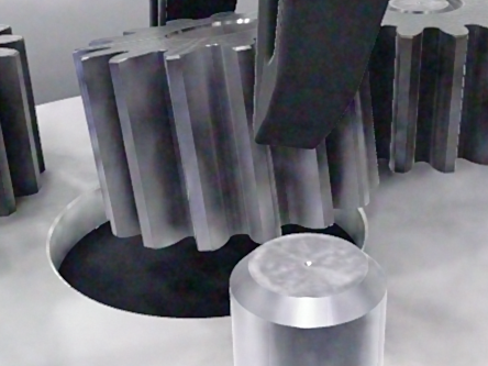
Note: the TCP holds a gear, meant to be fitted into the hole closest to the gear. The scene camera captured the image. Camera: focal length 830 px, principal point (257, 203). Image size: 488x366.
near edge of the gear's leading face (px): (246, 248)
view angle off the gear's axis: 71 degrees
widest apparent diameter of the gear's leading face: 274 px
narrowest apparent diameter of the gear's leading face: 88 px
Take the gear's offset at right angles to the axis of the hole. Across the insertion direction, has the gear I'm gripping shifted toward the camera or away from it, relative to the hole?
It has shifted toward the camera.
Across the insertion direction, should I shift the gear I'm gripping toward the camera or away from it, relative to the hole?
I should shift it away from the camera.
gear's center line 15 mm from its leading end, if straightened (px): (238, 107)
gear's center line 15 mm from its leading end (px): (228, 103)
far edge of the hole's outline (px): (207, 158)
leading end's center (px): (242, 197)
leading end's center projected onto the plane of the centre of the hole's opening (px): (243, 226)
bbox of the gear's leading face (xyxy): [108, 156, 378, 251]
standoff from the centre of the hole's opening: 5 mm
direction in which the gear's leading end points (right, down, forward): [0.13, 0.93, 0.33]
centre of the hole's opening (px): (208, 224)
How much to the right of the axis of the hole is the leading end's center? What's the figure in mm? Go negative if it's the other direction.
6
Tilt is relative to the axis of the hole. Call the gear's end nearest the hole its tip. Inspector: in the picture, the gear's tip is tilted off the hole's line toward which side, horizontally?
Right
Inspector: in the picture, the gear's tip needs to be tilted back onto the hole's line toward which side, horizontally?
Left
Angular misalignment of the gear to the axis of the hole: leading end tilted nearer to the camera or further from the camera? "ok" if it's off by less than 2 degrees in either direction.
nearer
